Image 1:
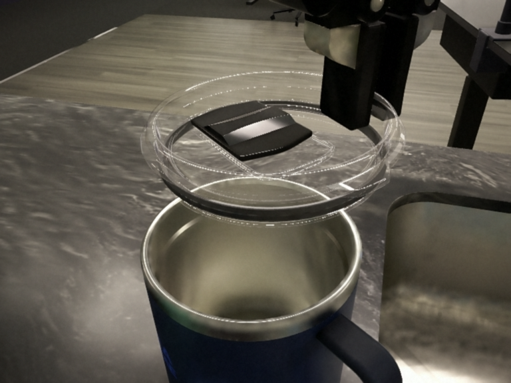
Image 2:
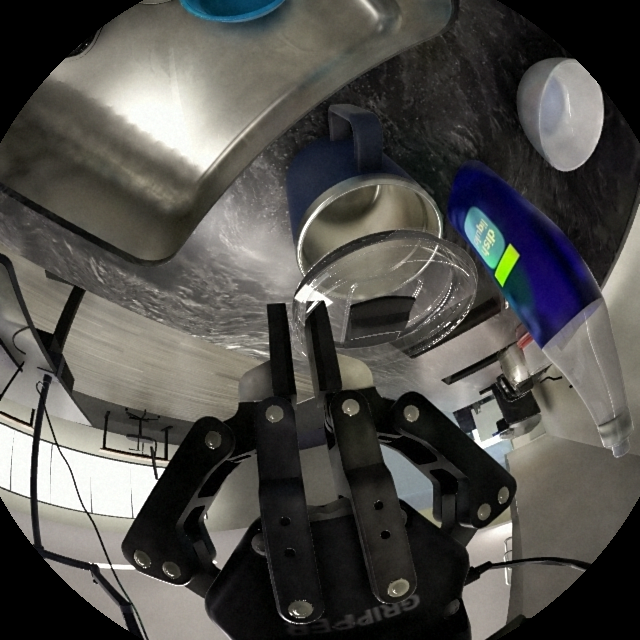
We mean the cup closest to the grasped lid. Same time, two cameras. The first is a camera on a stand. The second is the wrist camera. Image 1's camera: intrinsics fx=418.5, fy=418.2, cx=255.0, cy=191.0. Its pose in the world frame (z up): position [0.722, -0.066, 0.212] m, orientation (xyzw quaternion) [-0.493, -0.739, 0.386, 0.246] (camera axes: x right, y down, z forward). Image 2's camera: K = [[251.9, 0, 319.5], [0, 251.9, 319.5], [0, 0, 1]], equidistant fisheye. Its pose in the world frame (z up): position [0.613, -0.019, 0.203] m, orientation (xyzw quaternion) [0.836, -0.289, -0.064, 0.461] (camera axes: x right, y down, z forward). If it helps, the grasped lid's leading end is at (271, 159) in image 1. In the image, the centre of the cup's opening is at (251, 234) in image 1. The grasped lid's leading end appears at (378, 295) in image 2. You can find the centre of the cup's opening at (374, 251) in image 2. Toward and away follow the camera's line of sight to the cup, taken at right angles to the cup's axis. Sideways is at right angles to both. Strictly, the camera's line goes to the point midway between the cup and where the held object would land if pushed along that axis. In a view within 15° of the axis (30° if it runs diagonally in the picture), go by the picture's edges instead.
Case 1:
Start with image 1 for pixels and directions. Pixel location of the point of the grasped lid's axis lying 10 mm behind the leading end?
(271, 134)
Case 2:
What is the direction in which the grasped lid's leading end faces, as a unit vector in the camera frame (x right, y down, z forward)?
[0.04, 0.82, 0.57]
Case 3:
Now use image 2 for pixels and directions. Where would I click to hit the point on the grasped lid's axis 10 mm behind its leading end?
(384, 312)
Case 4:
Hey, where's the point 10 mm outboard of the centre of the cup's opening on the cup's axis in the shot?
(380, 262)
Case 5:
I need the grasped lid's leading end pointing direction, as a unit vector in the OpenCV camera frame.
[-0.17, -0.82, 0.55]
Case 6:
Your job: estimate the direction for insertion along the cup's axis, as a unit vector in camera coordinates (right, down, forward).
[-0.16, -0.81, 0.57]
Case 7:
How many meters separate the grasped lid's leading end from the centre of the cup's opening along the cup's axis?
0.034 m
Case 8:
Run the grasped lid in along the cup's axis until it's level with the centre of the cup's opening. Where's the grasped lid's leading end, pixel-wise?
(359, 250)
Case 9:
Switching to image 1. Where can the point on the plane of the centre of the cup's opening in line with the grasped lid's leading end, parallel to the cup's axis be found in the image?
(271, 228)
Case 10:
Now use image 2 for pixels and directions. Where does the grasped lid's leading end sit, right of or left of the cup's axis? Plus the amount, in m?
0.008 m left
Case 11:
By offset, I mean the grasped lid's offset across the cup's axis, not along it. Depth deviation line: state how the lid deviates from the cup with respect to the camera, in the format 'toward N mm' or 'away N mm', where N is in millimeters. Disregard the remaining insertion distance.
toward 5 mm
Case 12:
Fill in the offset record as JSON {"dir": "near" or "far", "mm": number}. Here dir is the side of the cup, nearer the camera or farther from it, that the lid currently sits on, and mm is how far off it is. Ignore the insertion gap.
{"dir": "near", "mm": 5}
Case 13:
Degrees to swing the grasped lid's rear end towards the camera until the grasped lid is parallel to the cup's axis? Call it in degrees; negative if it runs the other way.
1.3
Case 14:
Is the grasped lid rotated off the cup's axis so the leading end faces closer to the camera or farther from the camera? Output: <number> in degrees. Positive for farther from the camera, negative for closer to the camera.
-1.3
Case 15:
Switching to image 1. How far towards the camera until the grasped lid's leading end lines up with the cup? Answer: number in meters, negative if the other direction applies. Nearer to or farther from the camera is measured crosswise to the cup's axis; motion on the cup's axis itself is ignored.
0.004
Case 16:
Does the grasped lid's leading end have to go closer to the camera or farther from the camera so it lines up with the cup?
closer
